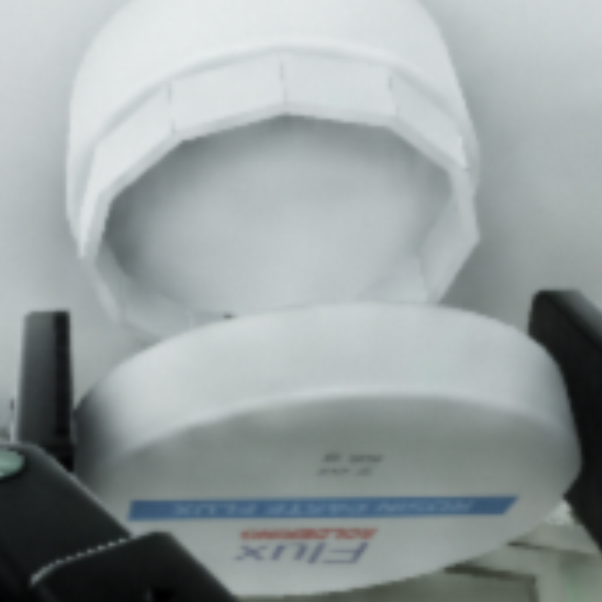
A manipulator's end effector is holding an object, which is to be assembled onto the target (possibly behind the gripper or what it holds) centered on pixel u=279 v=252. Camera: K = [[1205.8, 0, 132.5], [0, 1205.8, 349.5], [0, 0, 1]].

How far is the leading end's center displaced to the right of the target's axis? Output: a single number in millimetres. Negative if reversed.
0.7
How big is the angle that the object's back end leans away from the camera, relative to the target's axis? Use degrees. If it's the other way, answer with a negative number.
7
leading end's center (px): (308, 425)
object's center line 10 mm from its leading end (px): (318, 496)
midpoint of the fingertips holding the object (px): (293, 349)
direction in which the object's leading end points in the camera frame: [-0.06, -0.86, 0.50]
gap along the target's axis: 29.5 mm
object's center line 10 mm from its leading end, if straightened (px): (317, 492)
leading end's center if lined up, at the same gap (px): (302, 423)
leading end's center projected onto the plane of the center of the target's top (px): (284, 255)
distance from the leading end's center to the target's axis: 1.0 mm
